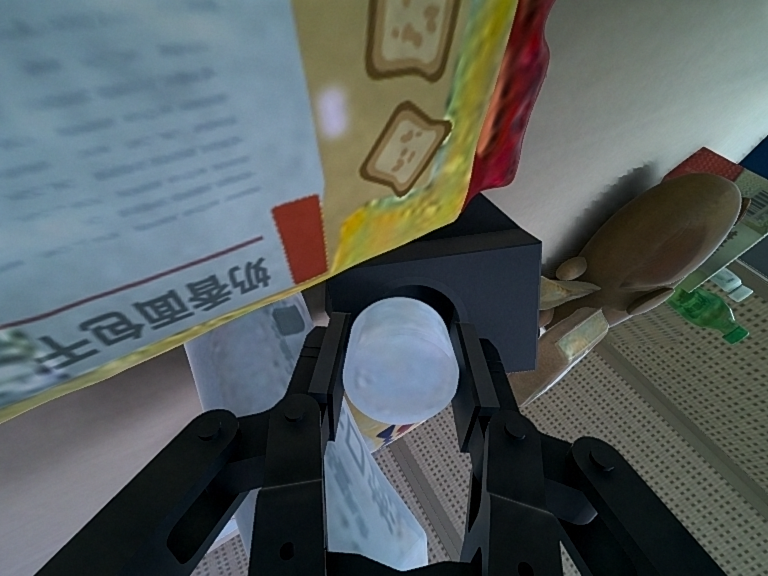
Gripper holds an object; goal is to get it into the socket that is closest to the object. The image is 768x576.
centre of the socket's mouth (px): (412,328)
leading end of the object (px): (398,339)
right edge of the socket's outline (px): (460,324)
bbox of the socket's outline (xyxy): [365, 284, 460, 367]
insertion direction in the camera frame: [0.01, -0.40, 0.92]
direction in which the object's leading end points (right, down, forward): [0.01, -0.40, 0.92]
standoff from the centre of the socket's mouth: 8.8 mm
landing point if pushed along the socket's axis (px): (397,328)
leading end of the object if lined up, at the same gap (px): (414,340)
